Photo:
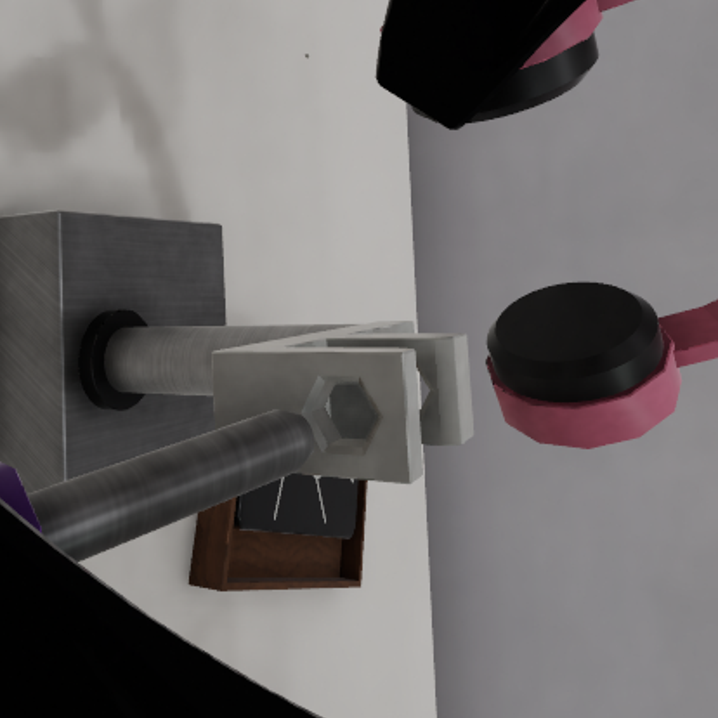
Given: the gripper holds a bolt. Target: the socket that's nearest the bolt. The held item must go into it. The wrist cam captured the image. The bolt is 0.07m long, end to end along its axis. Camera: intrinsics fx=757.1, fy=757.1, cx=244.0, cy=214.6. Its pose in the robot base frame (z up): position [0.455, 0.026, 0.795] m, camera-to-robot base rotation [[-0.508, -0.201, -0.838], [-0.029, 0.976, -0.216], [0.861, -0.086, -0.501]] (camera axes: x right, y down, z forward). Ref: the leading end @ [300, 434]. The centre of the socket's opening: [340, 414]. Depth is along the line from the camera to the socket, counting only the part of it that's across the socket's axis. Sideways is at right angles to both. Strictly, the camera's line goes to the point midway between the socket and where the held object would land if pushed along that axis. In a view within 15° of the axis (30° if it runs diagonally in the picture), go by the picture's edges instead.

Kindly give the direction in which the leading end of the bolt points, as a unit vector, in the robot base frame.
[-0.89, -0.25, 0.38]
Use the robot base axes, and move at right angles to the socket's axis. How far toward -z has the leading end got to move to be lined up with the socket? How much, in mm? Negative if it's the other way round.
0
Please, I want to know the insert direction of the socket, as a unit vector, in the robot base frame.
[-0.99, -0.15, 0.00]
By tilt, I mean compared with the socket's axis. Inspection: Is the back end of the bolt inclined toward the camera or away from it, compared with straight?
The back end is inclined 23° away from the camera.
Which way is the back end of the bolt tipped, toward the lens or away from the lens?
Away from the lens
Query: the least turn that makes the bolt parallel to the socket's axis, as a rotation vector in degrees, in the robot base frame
[3, -22, -7]
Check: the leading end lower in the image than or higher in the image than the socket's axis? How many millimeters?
0 mm
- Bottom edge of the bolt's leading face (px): [310, 460]
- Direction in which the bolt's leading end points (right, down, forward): [0.79, -0.10, 0.61]
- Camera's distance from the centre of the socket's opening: 11.4 cm
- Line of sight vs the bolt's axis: 52°
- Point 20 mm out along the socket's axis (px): [275, 442]
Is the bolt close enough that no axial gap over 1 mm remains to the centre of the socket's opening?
No
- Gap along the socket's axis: 14 mm
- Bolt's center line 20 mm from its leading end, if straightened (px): [217, 470]
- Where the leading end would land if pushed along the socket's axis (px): [342, 416]
